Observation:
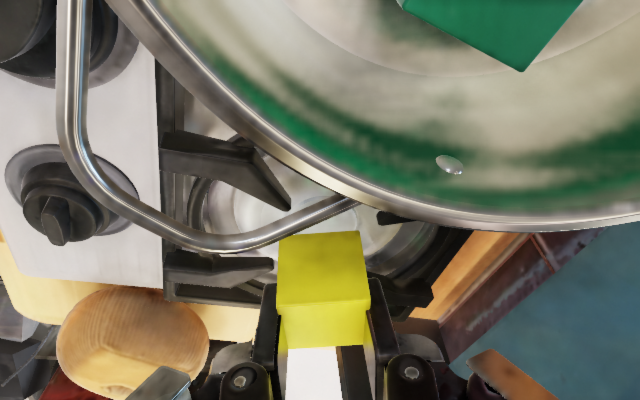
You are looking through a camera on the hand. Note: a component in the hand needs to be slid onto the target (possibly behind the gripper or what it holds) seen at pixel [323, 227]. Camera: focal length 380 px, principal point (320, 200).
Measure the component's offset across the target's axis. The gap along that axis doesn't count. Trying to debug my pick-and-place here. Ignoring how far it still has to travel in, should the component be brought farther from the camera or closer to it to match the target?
Farther
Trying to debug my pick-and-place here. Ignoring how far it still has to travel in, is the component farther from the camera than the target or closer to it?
Closer
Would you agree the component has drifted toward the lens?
Yes
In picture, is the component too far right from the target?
No
